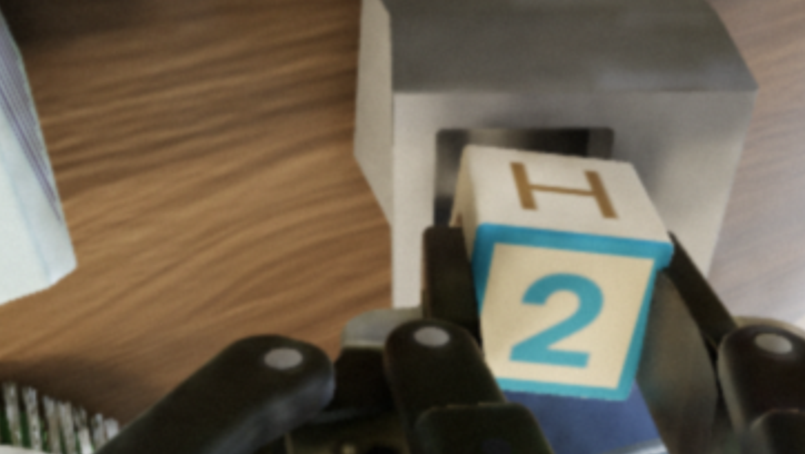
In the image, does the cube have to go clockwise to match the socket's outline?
No.
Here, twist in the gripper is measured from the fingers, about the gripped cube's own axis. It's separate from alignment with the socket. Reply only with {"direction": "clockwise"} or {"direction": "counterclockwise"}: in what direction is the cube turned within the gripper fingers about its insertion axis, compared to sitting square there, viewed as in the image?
{"direction": "clockwise"}
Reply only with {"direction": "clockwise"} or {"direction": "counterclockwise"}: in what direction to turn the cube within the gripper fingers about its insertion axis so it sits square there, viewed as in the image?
{"direction": "counterclockwise"}
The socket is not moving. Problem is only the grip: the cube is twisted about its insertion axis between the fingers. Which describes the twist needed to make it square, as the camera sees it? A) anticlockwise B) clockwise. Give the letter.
A
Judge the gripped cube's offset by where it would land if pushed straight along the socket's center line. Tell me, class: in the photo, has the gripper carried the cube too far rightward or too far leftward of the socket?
It has carried it too far rightward.
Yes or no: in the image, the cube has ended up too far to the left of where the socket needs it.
No
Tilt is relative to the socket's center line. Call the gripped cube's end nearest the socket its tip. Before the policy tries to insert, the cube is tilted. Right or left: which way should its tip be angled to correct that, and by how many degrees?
Right, 2 degrees
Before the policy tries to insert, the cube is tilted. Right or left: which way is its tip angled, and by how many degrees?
Left, 2 degrees
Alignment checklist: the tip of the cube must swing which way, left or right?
right
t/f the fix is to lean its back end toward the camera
false
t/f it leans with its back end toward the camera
true
